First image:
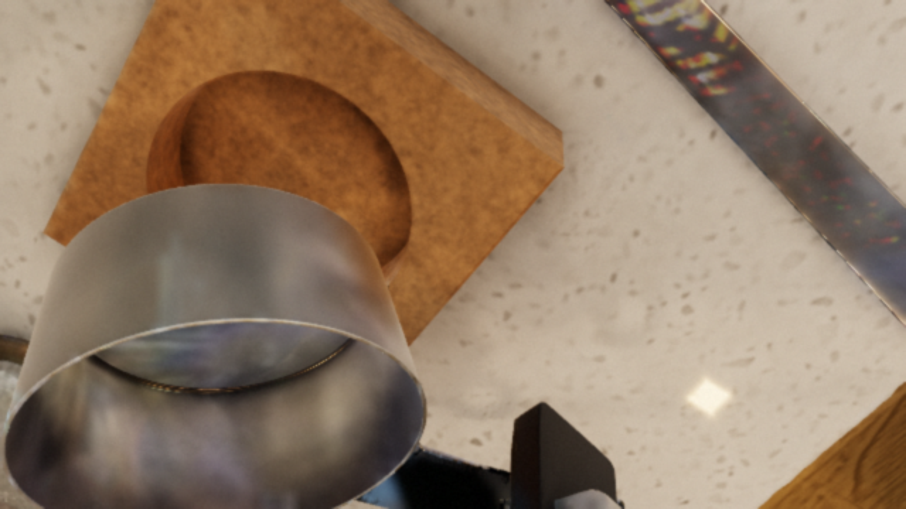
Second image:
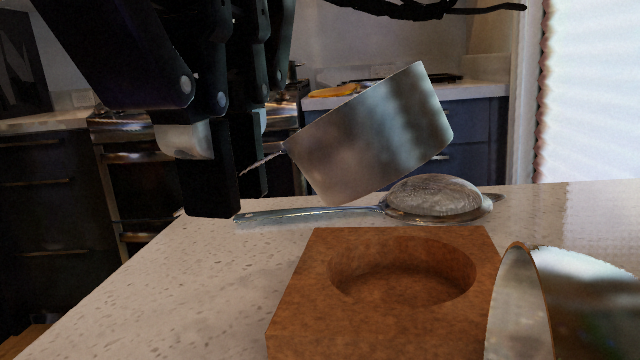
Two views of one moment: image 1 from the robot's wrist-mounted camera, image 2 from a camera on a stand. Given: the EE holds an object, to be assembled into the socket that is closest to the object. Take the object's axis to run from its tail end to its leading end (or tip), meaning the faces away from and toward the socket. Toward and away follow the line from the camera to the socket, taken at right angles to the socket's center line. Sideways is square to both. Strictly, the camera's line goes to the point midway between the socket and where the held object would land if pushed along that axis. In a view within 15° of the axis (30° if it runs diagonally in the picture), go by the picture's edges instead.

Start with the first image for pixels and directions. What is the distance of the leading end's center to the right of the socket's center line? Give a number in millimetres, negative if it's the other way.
2.3
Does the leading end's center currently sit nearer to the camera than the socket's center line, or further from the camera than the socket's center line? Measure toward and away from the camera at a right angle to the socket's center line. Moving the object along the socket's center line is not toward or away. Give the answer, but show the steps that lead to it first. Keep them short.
The first image: leading end at (225, 299), socket at (279, 206)
The second image: leading end at (387, 171), socket at (398, 265)
Let g be the gap along the axis, d the offset away from the first image's camera, and s the offset to the right in the first image
s ≈ 2.3 mm
In the first image it looks 17.2 mm out along the axis: 0.51 g + 0.86 d - 0.01 s = 17.2
In the second image it looks 33.0 mm out along the axis: 0.88 g + 0.47 d + 0.02 s = 33.0
Solving: g = 39.2 mm, d = -3.2 mm
Answer: nearer
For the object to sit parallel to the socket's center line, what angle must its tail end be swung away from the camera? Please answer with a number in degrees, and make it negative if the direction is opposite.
-4
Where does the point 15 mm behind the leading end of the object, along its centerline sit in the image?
(228, 375)
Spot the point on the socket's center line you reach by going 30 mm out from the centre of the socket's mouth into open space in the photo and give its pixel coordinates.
(225, 276)
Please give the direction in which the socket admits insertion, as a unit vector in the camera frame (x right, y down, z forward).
[0.11, -0.46, 0.88]
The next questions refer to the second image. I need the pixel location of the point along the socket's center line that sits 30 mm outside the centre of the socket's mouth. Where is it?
(395, 192)
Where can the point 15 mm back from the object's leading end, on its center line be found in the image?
(367, 134)
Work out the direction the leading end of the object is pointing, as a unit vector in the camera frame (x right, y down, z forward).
[0.50, 0.86, 0.08]
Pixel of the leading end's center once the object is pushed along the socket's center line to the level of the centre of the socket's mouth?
(391, 269)
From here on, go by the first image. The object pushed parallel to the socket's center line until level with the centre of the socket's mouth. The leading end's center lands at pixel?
(296, 202)
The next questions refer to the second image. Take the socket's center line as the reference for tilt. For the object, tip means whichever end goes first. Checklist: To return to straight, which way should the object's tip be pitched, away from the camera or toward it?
The tip should be pitched 5° away from the camera.
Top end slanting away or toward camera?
away
